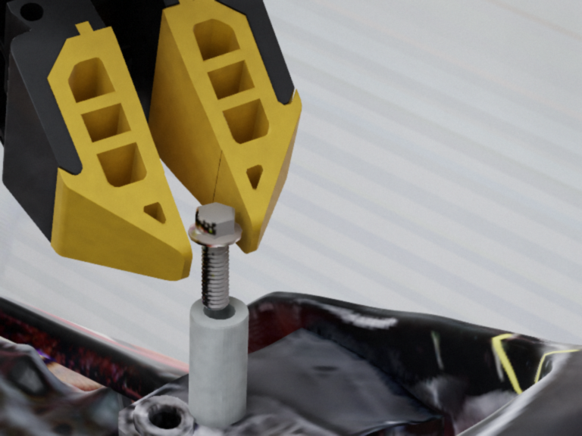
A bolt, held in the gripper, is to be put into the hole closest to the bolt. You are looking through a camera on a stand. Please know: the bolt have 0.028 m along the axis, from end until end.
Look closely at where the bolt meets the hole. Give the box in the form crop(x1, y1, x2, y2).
crop(140, 180, 300, 340)
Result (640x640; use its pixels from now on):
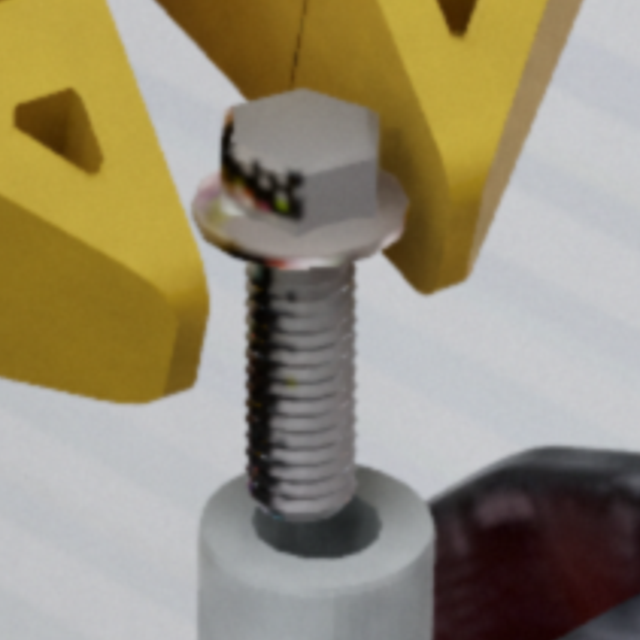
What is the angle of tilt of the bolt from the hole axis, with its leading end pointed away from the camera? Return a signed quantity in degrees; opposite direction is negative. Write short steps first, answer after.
Leading end at [301, 500]
20 mm back along its center line: [296, 229]
If it were straight, that would be at [307, 236]
The difference has a component of 6.7 px away from the camera
At about 8.29 px/mm, that's 6.7 / 8.29 = 0.8 mm
Its tail end leans asin(0.8 / 20) = 2° that way, so its leading end points towards the camera
Answer: -2
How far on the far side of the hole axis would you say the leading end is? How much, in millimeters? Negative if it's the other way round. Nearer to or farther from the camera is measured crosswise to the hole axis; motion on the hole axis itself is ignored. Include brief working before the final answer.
Leading end at [301, 500], hole at [317, 523]
Gap along the axis ≈ 2.0 mm
Pushed straight in, it lands at [301, 525]
Its miss has a component of 3.1 px towards the camera
Scale that way ≈ 8.56 px/mm
Offset = 3.1 / 8.56 = 0.4 mm
Answer: -0.4
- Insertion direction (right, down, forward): [-0.03, 0.86, 0.52]
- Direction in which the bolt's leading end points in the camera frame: [0.00, 0.88, 0.48]
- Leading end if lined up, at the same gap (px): [317, 497]
